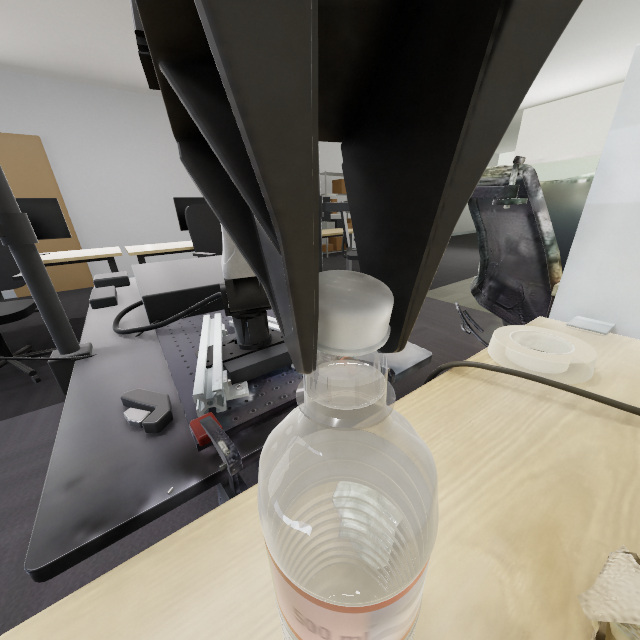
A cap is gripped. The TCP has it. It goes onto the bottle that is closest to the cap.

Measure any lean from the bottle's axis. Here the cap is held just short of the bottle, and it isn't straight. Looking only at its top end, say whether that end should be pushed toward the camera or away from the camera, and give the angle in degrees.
Away from the camera, 13°
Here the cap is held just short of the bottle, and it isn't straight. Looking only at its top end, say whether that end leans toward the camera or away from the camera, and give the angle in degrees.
Toward the camera, 13°
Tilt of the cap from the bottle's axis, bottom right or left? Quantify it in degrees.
Left, 6 degrees
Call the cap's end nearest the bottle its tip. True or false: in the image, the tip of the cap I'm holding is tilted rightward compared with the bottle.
False
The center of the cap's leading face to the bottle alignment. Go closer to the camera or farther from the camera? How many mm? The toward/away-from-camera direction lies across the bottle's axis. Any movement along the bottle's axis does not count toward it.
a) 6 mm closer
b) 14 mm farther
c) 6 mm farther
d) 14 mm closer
a
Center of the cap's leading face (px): (341, 324)
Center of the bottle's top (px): (344, 359)
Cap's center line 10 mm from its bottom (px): (345, 295)
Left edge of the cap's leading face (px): (295, 320)
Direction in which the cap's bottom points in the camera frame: [-0.06, 0.81, 0.58]
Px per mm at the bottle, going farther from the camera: 1.8
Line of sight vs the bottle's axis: 59 degrees
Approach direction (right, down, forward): [0.04, 0.92, 0.38]
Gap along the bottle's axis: 9 mm
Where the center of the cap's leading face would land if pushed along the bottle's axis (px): (342, 349)
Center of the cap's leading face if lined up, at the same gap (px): (344, 332)
